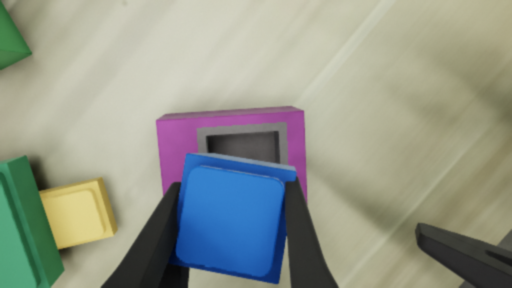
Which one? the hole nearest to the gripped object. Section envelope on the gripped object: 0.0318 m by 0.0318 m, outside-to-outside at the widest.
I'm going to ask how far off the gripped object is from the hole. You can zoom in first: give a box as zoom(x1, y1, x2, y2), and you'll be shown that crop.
zoom(110, 68, 330, 288)
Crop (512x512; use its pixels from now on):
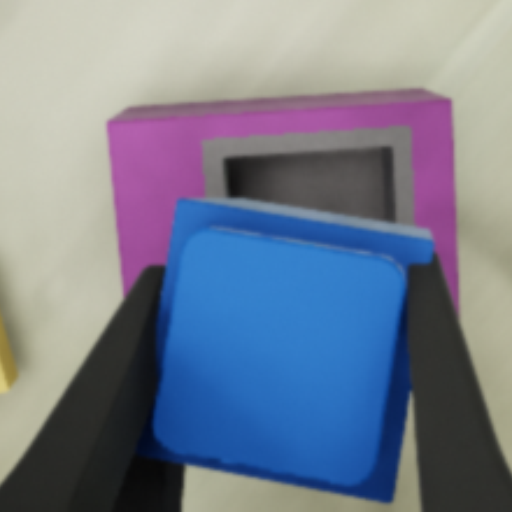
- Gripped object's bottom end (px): (318, 310)
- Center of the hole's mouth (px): (313, 234)
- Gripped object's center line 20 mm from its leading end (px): (302, 327)
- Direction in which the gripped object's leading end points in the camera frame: [0.09, 0.02, 1.00]
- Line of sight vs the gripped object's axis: 9°
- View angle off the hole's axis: 13°
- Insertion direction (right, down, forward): [-0.09, -0.16, 0.98]
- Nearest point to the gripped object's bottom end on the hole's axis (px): (328, 290)
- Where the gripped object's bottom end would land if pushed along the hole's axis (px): (305, 250)
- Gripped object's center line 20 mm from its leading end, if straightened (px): (327, 353)
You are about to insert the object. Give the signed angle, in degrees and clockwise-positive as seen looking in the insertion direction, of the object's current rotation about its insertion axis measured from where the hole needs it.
+12°
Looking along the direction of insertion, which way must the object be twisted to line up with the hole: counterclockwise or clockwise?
counterclockwise
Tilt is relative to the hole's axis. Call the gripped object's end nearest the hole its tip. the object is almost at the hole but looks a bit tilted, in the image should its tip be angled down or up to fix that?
its tip should be angled up.
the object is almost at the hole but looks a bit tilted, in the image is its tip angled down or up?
its tip is angled down.
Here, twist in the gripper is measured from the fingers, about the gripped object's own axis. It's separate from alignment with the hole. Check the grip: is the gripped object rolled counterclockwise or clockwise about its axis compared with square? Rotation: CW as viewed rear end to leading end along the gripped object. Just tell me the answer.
Clockwise
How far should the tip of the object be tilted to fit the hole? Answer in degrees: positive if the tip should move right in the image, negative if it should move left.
-10°
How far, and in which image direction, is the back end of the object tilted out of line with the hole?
10° to the left
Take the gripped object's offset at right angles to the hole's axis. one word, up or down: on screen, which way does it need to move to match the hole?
up
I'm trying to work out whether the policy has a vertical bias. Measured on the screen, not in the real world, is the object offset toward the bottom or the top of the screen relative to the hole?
Bottom
